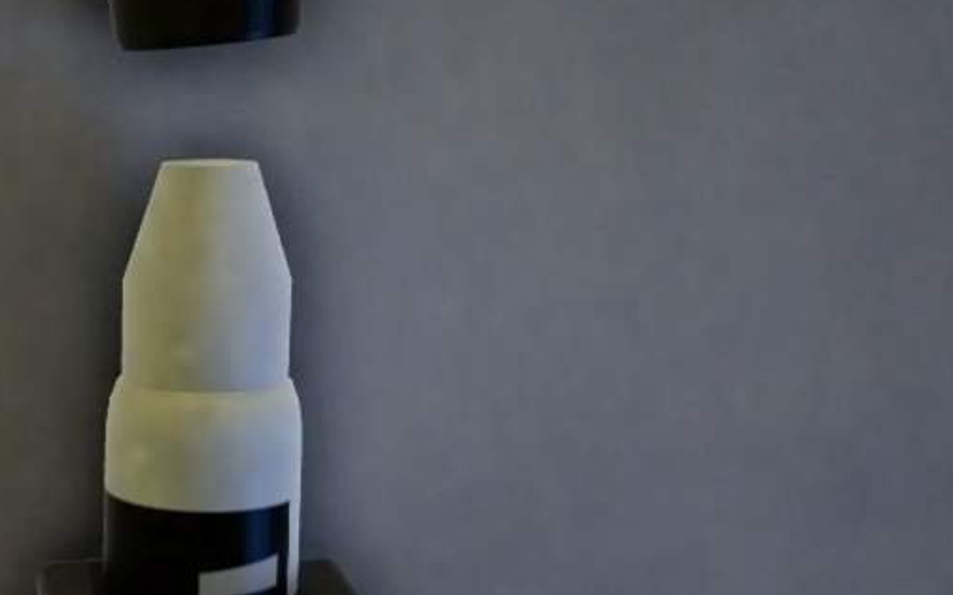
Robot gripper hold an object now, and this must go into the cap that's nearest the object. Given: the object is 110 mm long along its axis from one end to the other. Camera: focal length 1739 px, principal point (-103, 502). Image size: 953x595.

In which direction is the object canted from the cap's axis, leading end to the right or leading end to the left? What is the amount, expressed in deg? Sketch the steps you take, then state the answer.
Leading end at (209, 162)
30 mm back along its center line: (200, 502)
If it were straight, that would be at (226, 496)
The difference has a component of 25.7 px to the left
At about 11.29 px/mm, that's 25.7 / 11.29 = 2.3 mm
Its rear end leans asin(2.3 / 30) = 4° that way, so its leading end points to the right
Answer: 4° right
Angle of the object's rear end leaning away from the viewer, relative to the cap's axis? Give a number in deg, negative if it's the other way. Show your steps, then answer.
Leading end at (209, 162)
30 mm back along its center line: (200, 502)
If it were straight, that would be at (226, 496)
The difference has a component of 5.2 px toward the viewer
At about 3.38 px/mm, that's 5.2 / 3.38 = 1.5 mm
Its rear end leans asin(1.5 / 30) = 3° that way, so its leading end points away from the viewer
Answer: -3
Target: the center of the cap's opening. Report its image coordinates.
(207, 36)
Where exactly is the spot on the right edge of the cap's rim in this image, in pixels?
(297, 28)
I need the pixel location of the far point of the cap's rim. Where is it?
(207, 32)
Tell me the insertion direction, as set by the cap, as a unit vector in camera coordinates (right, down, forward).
[-0.10, -0.95, -0.29]
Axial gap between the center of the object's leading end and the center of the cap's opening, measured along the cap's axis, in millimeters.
10.4 mm
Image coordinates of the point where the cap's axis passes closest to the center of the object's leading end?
(213, 162)
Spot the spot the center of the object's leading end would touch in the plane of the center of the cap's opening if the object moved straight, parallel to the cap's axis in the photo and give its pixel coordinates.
(203, 37)
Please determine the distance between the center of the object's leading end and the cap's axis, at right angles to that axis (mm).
0.4
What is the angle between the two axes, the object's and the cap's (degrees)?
5
